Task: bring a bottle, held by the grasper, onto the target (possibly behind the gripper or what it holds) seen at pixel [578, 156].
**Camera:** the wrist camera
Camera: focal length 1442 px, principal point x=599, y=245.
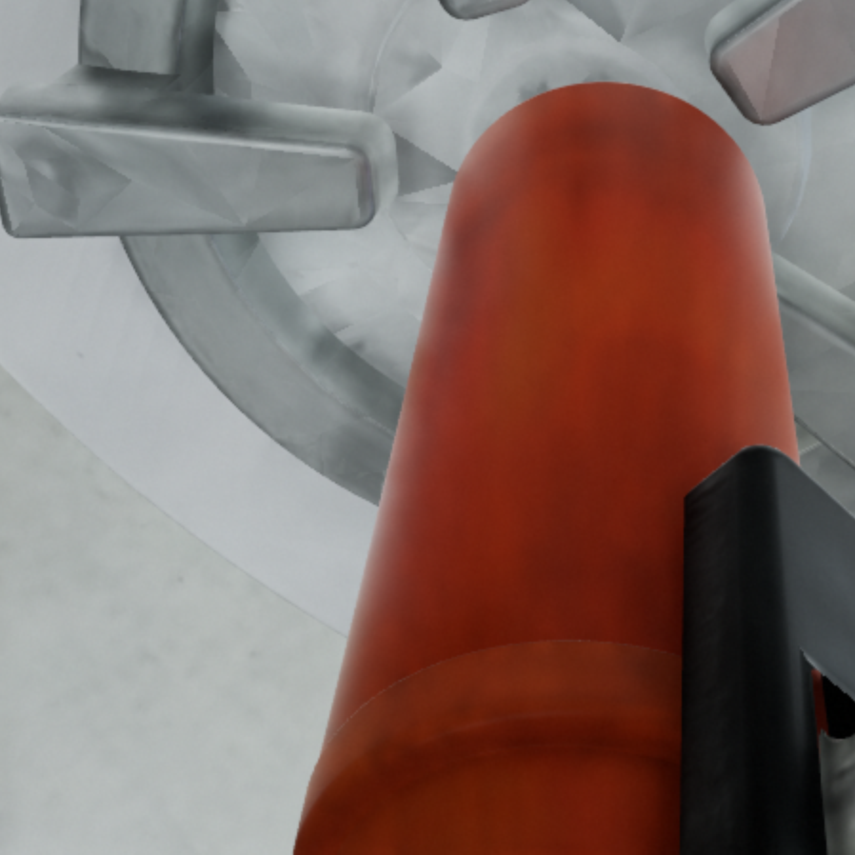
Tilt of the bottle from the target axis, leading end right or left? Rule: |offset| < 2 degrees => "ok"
Left
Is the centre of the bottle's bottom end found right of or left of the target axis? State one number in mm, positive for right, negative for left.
5.7
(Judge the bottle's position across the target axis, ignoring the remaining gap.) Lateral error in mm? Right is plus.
5.7 mm
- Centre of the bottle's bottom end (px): x=606, y=224
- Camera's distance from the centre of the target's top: 18.0 cm
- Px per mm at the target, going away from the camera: 7.3
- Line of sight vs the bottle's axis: 27.8 degrees
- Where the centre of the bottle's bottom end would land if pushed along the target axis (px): x=625, y=162
